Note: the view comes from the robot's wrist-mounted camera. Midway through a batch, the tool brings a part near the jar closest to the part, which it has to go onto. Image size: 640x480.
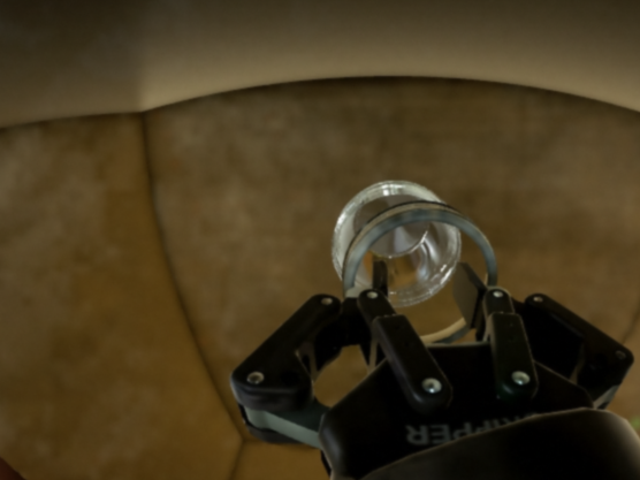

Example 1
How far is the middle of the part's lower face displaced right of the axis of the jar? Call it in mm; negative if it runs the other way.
+8
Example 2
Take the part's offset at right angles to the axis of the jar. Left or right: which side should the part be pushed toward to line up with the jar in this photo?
left
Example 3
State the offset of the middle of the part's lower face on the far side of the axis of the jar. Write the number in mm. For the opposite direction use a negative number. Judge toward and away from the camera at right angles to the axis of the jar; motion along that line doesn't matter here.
+7
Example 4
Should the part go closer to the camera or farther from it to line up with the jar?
Closer
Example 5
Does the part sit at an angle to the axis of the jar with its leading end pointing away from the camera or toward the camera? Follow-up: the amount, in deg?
away, 5 degrees
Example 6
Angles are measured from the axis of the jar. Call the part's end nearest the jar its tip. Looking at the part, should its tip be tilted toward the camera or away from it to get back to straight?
toward
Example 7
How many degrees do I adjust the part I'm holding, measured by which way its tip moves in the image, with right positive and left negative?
2°
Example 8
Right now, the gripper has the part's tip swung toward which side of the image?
Left
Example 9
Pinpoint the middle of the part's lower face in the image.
(418, 276)
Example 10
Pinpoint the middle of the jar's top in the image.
(398, 253)
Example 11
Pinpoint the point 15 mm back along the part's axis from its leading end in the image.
(422, 287)
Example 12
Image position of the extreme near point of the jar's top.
(380, 191)
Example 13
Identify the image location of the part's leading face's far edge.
(432, 335)
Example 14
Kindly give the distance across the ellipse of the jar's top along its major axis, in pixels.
129 px
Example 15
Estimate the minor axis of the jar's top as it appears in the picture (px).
117 px
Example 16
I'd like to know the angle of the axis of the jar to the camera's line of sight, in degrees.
25 degrees
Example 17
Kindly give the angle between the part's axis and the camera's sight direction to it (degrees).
25 degrees
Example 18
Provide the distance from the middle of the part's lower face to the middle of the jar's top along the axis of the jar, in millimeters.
21 mm
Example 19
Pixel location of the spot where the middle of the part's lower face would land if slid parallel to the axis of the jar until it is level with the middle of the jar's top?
(413, 259)
